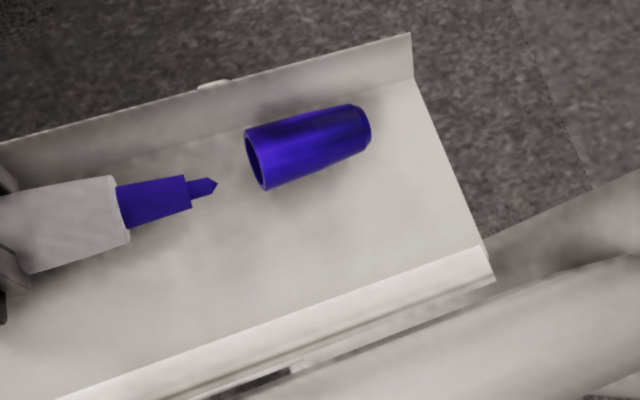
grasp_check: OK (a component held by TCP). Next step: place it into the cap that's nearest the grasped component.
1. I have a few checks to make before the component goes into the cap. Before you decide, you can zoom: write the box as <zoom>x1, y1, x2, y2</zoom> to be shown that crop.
<zoom>50, 20, 290, 260</zoom>
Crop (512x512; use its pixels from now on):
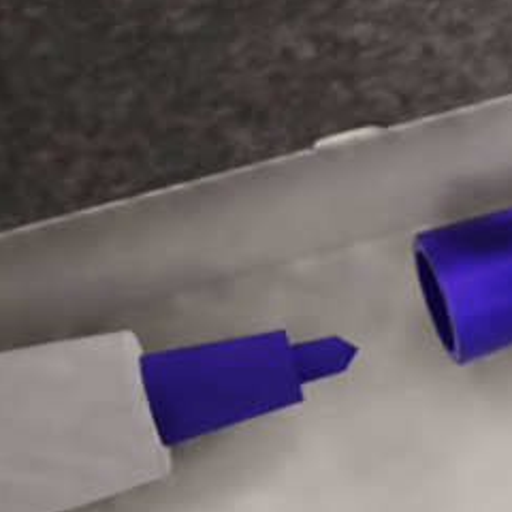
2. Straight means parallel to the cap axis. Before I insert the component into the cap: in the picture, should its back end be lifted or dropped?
Dropped
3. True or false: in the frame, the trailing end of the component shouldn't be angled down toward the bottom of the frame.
False
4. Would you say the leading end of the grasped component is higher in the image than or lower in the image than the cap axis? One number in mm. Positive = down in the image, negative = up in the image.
2.2
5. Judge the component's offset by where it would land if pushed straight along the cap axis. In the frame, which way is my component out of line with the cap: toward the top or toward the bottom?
bottom
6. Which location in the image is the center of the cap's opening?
(435, 301)
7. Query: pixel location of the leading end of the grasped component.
(358, 348)
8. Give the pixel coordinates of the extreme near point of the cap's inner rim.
(443, 298)
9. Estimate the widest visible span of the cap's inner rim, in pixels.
108 px
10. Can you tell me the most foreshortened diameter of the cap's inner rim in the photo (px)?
17 px
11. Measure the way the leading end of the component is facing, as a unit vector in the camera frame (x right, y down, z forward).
[0.95, -0.26, 0.20]
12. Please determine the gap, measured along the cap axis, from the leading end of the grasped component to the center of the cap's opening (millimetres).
9.7 mm
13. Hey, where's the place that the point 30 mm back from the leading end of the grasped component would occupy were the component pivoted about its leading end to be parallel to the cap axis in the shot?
(79, 442)
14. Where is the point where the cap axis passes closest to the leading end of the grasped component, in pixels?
(351, 329)
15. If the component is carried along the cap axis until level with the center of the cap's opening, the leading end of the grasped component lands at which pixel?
(443, 320)
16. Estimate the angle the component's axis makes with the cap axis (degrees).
5°
